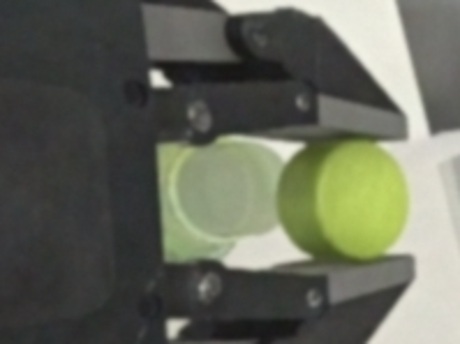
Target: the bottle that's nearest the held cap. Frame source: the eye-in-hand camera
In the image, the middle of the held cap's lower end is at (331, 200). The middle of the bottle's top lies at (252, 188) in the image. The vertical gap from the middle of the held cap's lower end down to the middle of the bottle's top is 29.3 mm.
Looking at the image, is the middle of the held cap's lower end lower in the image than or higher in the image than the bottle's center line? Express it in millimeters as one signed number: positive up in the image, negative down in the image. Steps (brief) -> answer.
Leading end at (331, 200), bottle at (252, 188)
Gap along the axis ≈ 29.3 mm
Pushed straight on, it lands at (247, 204)
Its miss has a component of 16.0 px down in the image
Scale that way ≈ 3.75 px/mm
Offset = 16.0 / 3.75 = 4.3 mm
Answer: -4.3
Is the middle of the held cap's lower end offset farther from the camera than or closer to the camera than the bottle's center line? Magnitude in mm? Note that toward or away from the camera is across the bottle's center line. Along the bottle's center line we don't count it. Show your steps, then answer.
Leading end at (331, 200), bottle at (252, 188)
Gap along the axis ≈ 29.3 mm
Pushed straight on, it lands at (247, 204)
Its miss has a component of 7.0 px closer to the camera
Scale that way ≈ 3.46 px/mm
Offset = 7.0 / 3.46 = 2.0 mm
Answer: Closer, 2.0 mm
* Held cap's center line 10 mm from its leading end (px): (361, 199)
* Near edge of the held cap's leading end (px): (275, 204)
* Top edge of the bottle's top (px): (248, 140)
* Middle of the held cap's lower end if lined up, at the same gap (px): (336, 183)
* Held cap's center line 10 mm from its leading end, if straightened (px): (362, 199)
